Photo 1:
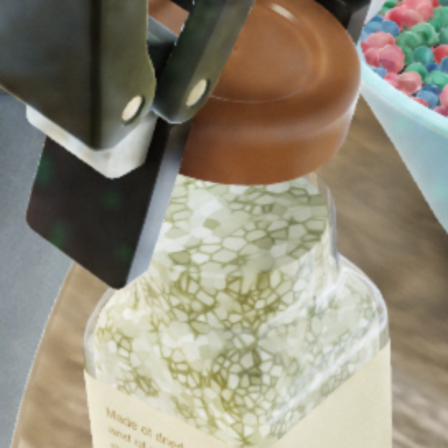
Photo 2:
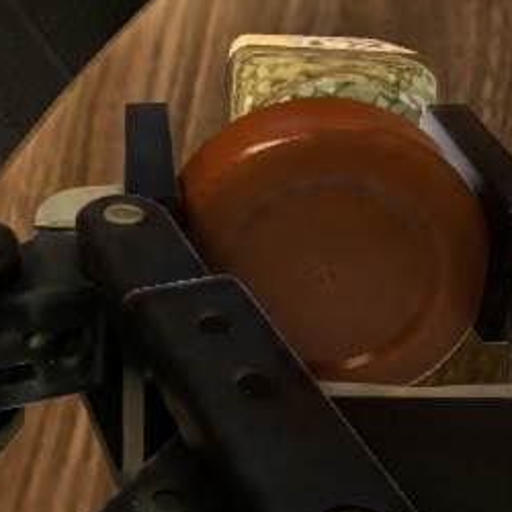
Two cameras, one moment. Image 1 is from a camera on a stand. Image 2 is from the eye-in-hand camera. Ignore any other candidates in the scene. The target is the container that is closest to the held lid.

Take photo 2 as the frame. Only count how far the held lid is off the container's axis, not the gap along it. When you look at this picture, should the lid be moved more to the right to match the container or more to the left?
right
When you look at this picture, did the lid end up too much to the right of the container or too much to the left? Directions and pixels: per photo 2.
left
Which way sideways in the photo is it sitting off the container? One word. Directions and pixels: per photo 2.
left
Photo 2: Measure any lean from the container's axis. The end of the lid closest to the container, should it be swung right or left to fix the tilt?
It should be swung right.
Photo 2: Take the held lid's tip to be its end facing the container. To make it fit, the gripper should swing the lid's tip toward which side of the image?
Right
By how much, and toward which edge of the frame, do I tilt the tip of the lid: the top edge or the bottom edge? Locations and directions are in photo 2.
14° toward the bottom edge
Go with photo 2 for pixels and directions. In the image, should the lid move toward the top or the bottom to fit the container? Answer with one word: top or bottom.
top
